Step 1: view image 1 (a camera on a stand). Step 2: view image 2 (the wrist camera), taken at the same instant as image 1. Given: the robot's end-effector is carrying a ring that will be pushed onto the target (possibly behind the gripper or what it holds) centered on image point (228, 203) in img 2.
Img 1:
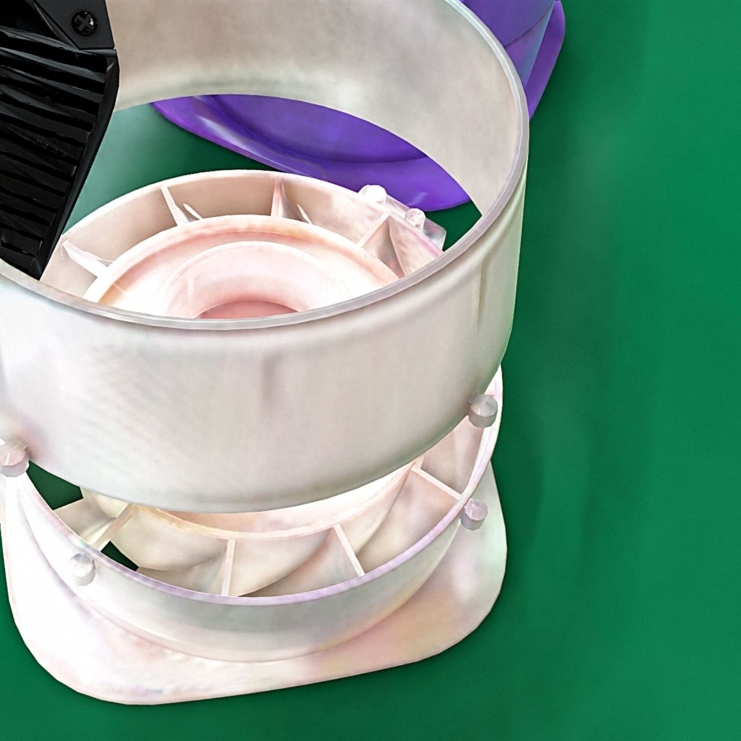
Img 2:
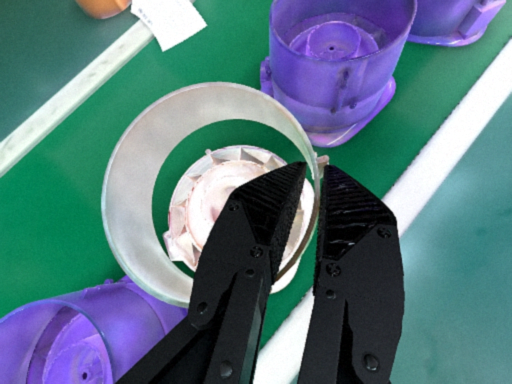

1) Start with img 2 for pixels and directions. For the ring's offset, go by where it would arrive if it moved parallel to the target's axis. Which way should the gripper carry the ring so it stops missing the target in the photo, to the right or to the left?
It should carry it to the left.

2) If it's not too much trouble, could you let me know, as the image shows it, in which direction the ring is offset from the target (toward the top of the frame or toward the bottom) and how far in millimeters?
Toward the bottom of the frame, 3 mm

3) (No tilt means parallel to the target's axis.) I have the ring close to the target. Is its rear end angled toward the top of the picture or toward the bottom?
Bottom

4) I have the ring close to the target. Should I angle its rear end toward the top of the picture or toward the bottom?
Top
